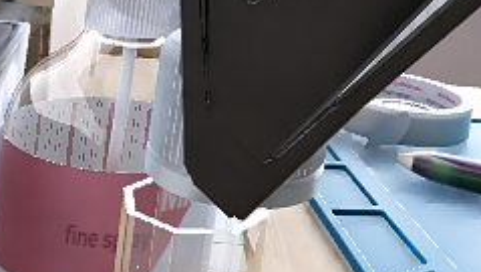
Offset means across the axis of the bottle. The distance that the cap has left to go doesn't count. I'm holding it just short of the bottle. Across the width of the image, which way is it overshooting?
To the right.
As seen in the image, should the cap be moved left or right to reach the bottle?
Left
